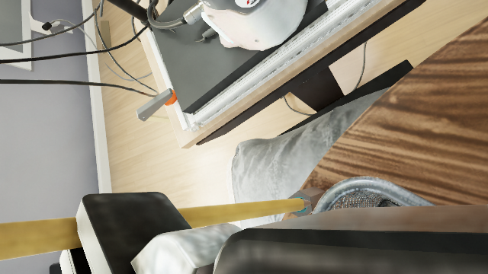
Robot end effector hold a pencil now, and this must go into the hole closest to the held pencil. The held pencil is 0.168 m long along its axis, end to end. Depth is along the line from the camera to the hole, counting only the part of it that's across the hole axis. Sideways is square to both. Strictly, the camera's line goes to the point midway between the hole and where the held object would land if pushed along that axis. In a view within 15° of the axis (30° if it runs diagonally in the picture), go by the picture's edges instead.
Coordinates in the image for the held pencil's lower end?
(311, 202)
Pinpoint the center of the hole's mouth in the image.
(299, 204)
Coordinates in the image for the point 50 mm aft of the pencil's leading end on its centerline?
(266, 208)
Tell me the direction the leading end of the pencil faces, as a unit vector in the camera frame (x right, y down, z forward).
[0.64, 0.15, 0.76]
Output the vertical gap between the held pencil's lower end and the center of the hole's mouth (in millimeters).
1.1 mm
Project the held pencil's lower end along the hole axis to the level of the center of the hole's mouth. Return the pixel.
(312, 202)
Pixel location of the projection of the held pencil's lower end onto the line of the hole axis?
(299, 204)
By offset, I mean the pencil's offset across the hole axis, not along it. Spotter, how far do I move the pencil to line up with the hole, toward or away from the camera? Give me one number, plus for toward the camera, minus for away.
-8.3 mm
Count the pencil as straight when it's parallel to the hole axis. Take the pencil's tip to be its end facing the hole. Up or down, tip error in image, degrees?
Down 7°
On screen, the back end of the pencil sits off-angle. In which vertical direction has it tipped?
Up
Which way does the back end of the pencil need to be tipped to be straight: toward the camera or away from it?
The back end needs to be tipped toward the camera.
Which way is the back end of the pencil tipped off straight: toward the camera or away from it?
The back end is tipped away from the camera.
